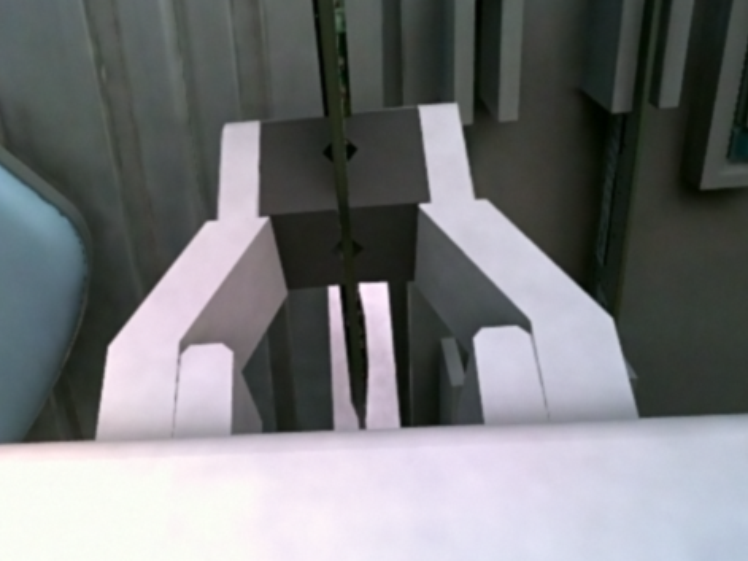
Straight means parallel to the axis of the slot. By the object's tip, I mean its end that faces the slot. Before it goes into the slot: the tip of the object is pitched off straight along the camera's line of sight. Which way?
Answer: Toward the lens
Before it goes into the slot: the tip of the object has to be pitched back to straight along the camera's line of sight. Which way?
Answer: Away from the lens
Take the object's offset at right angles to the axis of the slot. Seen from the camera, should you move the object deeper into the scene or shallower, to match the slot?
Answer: Deeper
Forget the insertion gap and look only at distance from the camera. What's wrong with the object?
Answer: Too close to the camera.
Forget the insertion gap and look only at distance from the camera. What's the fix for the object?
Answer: Move it away from the camera.
